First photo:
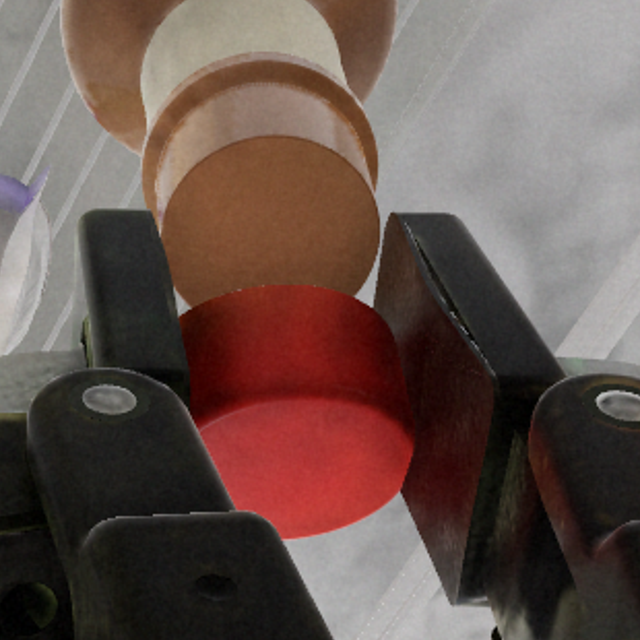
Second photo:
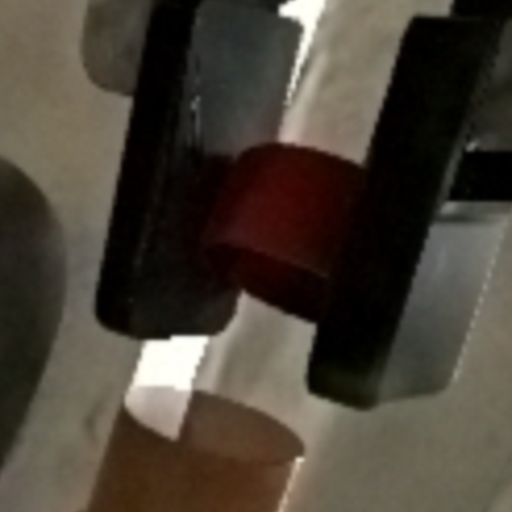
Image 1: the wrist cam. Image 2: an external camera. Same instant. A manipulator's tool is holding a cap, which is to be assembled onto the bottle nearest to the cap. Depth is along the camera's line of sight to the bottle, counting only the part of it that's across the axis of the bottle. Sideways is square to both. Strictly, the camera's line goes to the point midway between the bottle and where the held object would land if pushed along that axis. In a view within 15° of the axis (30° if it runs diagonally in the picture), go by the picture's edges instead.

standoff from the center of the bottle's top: 16.1 mm
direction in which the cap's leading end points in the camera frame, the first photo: [0.03, -0.79, 0.62]
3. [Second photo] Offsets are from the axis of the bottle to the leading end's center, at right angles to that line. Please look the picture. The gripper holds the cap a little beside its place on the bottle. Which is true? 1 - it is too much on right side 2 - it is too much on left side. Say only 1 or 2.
1
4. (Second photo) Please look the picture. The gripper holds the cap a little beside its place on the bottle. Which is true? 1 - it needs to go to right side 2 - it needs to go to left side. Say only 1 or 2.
2
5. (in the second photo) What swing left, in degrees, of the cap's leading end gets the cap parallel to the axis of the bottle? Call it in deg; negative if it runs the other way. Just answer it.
-7
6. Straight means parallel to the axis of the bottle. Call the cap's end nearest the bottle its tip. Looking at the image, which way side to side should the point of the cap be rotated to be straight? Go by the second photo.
Right
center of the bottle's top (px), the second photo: (213, 422)
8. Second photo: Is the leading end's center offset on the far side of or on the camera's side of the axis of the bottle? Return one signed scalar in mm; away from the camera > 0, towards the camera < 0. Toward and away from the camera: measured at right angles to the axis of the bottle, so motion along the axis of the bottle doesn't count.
+5.8
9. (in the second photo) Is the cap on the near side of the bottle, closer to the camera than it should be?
No
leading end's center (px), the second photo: (293, 291)
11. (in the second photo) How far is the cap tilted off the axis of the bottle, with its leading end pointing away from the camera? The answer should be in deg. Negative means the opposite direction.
-24
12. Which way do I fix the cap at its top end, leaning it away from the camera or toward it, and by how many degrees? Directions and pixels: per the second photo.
Toward the camera, 24°
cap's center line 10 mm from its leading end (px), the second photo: (333, 212)
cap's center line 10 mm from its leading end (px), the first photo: (277, 452)
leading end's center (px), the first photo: (267, 367)
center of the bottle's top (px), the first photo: (268, 238)
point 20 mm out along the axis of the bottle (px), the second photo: (270, 259)
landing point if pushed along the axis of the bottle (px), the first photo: (259, 298)
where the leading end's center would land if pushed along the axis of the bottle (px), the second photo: (246, 417)
